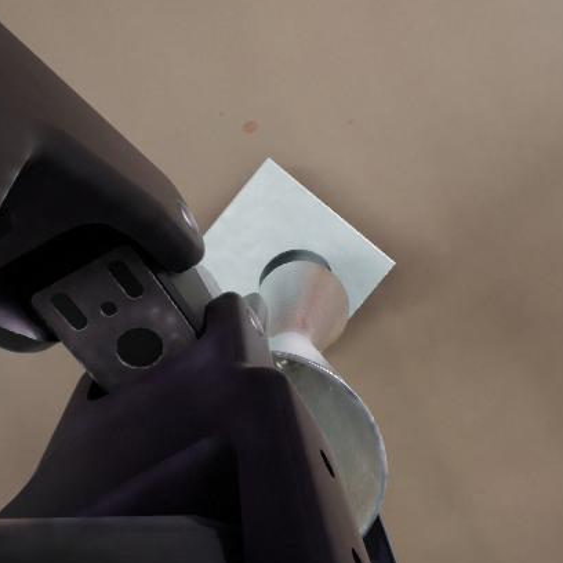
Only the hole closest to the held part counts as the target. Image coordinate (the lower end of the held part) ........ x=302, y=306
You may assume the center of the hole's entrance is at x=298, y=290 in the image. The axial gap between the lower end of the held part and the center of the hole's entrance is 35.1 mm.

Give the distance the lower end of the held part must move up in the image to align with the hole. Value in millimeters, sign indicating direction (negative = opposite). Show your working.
Leading end at x=302, y=306, hole at x=298, y=290
Gap along the axis ≈ 35.1 mm
Pushed straight in, it lands at x=298, y=293
Its miss has a component of 3.3 px down in the image
Scale that way ≈ 1.88 px/mm
Offset = 3.3 / 1.88 = 1.8 mm
Answer: 1.8
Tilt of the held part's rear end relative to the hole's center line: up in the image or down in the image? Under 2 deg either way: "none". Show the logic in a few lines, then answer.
Leading end at x=302, y=306
50 mm back along its center line: x=292, y=346
If it were straight, that would be at x=311, y=336
The difference has a component of 10.9 px down in the image
At about 2.9 px/mm, that's 10.9 / 2.9 = 3.8 mm
Its rear end leans asin(3.8 / 50) = 4° that way, so its leading end points up in the image
Answer: down
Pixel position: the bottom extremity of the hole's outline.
x=298, y=331
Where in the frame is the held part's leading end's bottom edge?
x=302, y=352
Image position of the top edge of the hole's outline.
x=298, y=249
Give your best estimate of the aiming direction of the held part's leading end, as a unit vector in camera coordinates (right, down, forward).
[0.12, -0.10, 0.99]
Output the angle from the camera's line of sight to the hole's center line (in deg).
10
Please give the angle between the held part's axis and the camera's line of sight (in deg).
16
